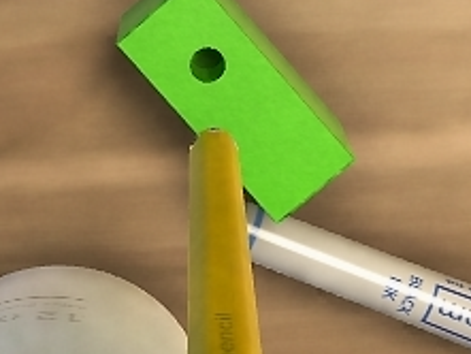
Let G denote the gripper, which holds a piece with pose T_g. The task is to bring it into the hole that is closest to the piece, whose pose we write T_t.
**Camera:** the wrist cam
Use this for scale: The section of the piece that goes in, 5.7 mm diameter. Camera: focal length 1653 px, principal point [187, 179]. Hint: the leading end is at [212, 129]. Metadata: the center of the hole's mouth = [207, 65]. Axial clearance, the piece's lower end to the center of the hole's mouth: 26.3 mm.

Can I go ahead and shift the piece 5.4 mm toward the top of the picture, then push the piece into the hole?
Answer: Yes. It's already straight, so go ahead.
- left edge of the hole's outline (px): [189, 65]
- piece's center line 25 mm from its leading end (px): [214, 165]
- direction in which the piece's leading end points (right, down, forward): [0.00, -0.24, 0.97]
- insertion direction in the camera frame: [0.00, -0.26, 0.97]
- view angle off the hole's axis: 11 degrees
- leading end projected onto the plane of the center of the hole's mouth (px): [209, 94]
